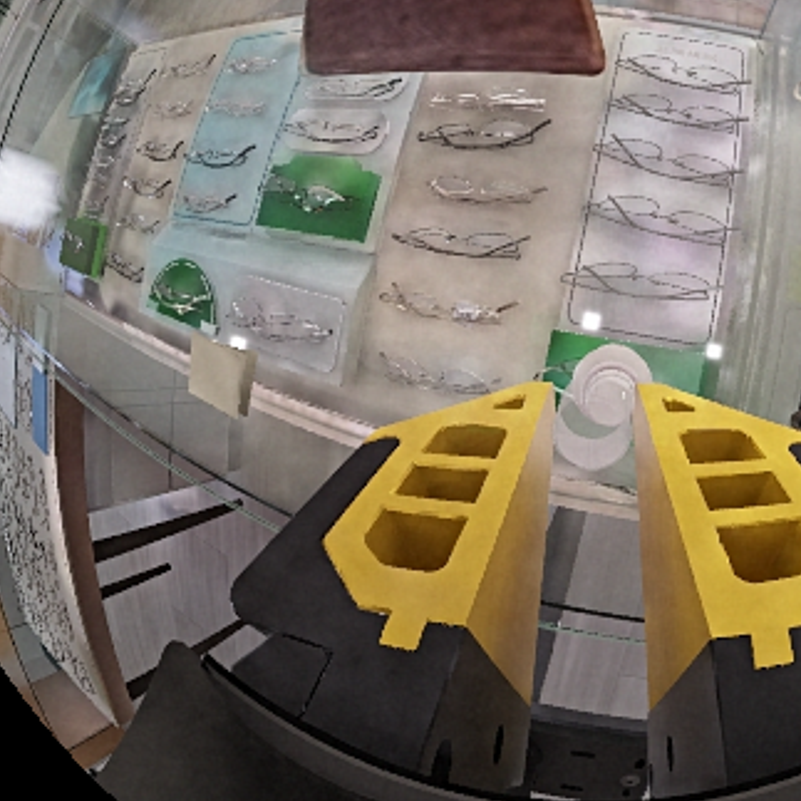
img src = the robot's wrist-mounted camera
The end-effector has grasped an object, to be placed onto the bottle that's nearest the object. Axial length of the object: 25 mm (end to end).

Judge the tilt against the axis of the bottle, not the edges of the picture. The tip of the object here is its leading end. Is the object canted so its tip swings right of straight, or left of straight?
Left

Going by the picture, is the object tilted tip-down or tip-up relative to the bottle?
tip-up

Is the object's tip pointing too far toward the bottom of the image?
No

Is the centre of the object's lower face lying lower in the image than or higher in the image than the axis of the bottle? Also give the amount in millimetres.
higher, 0.1 mm

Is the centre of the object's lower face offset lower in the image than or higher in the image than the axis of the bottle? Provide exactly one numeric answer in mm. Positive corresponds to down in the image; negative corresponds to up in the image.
-0.1
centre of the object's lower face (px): [593, 407]
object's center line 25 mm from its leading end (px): [591, 435]
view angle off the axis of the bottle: 8°

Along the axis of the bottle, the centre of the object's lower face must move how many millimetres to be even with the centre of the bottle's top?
Hard to tell when looking along the axis: roughly 0 to 10 mm. A side view would settle it.
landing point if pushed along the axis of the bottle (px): [594, 403]
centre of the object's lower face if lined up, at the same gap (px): [609, 407]
